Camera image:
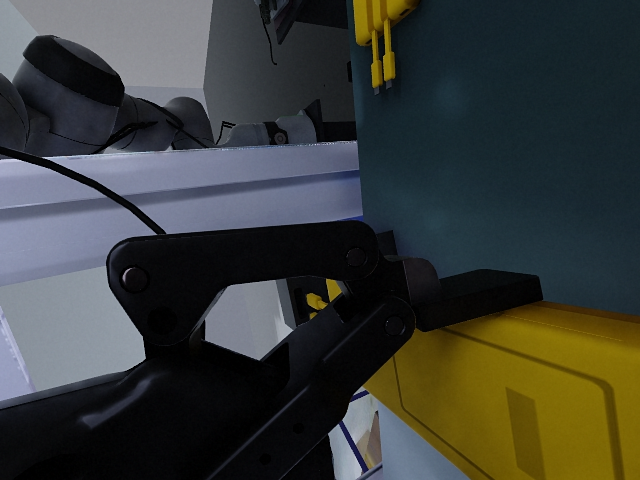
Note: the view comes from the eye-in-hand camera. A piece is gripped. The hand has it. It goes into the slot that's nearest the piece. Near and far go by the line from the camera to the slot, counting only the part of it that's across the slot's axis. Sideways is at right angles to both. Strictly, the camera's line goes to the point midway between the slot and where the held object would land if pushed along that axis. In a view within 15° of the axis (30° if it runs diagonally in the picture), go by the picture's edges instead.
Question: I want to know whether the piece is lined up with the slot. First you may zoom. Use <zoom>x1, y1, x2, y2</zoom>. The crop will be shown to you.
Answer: <zoom>260, 250, 360, 350</zoom>
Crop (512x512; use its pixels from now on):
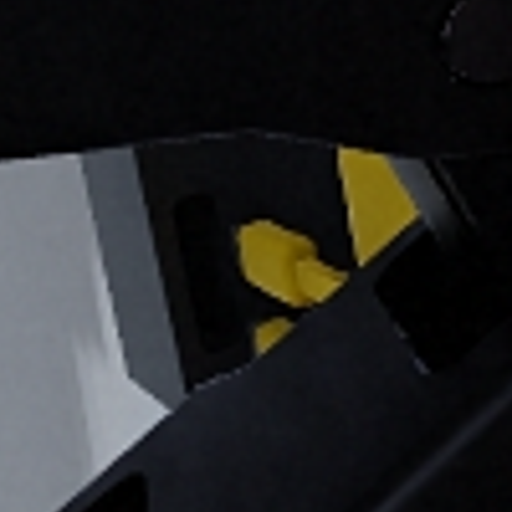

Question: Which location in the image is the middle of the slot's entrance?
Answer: x=207, y=272

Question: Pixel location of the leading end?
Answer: x=248, y=291

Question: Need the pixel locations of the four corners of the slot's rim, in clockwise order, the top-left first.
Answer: x=169, y=201, x=211, y=188, x=244, y=342, x=203, y=357

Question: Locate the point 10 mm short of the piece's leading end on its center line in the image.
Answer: x=272, y=304

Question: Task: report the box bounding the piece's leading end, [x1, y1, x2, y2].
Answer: [229, 222, 267, 360]

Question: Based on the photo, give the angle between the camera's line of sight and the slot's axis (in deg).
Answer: 22

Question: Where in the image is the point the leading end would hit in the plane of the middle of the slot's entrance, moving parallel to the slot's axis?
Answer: x=222, y=279

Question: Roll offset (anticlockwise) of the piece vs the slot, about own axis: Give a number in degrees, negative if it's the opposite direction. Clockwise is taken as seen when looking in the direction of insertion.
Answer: -1

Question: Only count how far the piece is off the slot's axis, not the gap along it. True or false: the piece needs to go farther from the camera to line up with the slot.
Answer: False
